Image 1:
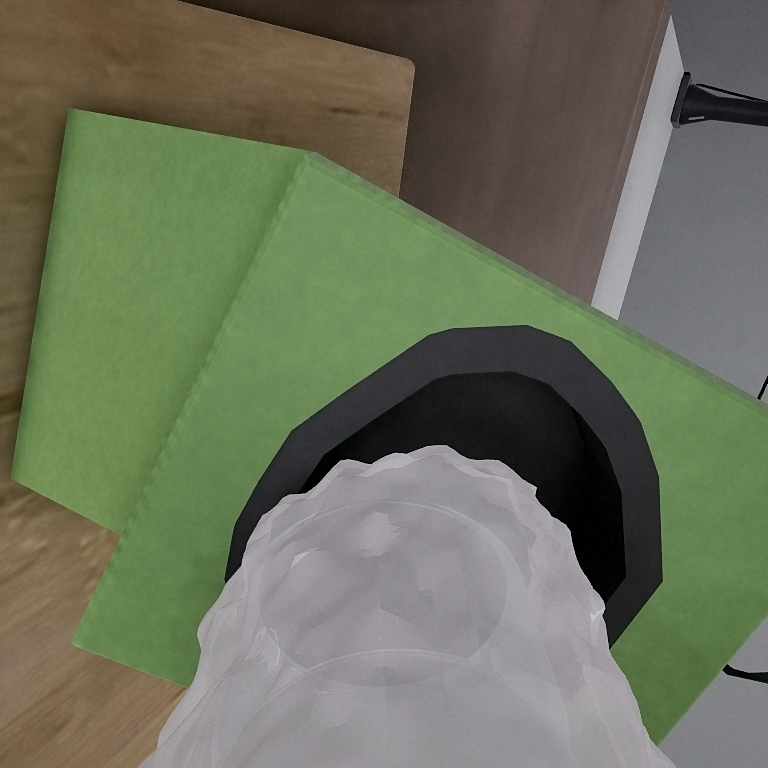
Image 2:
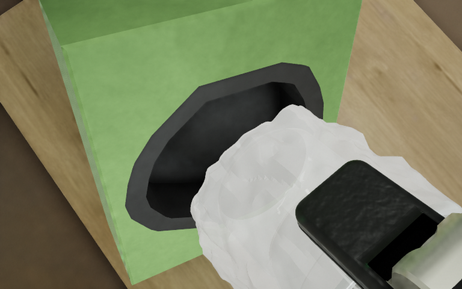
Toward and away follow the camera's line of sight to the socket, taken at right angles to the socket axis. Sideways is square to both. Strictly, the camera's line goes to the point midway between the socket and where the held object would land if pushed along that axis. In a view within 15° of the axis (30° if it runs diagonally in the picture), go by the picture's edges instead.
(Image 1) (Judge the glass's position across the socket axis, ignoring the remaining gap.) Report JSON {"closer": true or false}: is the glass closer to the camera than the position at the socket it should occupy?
{"closer": false}
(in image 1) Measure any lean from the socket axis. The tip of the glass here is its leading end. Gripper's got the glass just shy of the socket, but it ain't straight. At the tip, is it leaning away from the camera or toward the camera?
Toward
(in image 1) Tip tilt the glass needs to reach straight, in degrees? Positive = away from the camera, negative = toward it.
+7°
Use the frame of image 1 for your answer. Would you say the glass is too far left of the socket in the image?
Yes
